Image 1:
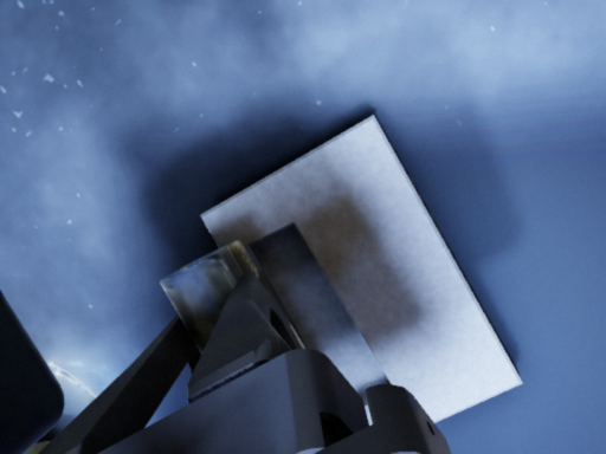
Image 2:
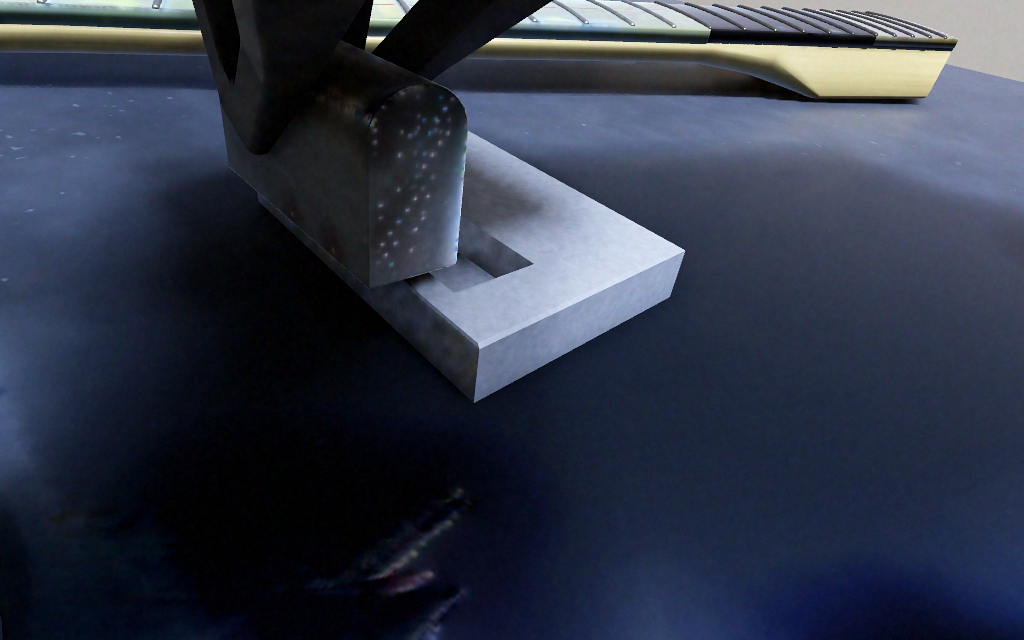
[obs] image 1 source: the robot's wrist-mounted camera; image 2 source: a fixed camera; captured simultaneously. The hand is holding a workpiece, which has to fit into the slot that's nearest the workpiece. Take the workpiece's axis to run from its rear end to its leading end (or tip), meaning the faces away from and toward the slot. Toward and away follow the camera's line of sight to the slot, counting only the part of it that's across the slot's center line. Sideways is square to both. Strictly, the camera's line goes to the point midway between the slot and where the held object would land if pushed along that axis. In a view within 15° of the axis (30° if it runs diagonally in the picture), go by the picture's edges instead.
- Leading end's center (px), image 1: (265, 333)
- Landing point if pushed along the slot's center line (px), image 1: (266, 331)
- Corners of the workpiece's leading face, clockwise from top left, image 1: (190, 263), (242, 234), (339, 404), (287, 430)

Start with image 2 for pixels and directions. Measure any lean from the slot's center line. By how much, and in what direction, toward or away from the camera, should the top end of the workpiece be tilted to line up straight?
3° toward the camera
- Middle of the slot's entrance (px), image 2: (408, 213)
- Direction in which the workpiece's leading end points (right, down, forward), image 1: [0.14, -0.13, 0.98]
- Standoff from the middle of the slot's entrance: 0.3 cm
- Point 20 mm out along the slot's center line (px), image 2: (408, 130)
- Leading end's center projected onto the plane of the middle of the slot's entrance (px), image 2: (333, 222)
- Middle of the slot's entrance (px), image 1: (317, 320)
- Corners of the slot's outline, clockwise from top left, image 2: (300, 169), (373, 154), (533, 264), (456, 294)

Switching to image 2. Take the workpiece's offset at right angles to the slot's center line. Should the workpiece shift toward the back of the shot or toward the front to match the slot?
Toward the back

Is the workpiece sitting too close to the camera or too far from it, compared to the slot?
Too close
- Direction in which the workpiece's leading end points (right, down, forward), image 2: [-0.13, 0.81, 0.57]
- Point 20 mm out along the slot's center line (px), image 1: (308, 341)

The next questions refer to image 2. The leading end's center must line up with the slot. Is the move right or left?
Right

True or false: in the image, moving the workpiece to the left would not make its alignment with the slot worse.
False
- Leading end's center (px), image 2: (332, 212)

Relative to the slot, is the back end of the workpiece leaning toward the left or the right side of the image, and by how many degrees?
Toward the right side, 2 degrees

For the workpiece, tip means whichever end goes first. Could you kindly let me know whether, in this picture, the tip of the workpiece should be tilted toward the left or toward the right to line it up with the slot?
The tip should be tilted toward the right.
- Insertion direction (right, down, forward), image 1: [0.16, -0.17, 0.97]

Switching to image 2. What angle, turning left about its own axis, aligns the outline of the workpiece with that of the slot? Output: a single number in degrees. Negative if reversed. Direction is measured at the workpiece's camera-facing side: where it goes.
0
